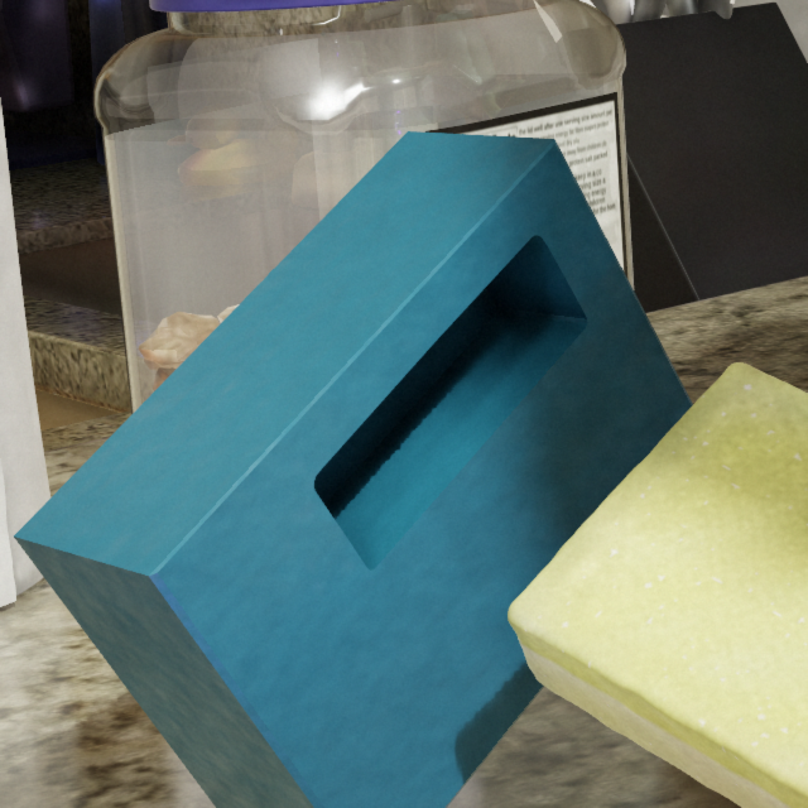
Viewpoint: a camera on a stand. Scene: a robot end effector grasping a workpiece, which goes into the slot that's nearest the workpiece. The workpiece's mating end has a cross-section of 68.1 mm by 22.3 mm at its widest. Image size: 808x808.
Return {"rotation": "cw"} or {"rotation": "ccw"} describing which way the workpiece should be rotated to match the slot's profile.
{"rotation": "cw"}

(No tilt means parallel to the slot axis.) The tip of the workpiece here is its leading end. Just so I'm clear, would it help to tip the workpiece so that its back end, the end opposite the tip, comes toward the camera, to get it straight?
Yes

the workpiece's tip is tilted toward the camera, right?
yes

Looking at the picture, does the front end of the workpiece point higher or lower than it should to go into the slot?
higher

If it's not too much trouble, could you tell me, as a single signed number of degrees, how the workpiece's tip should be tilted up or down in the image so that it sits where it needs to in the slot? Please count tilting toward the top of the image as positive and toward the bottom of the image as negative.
-14.4°

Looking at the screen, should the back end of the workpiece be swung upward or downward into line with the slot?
upward

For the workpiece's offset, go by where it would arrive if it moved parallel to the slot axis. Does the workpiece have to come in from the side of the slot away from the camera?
Yes

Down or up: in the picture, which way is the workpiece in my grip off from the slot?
down
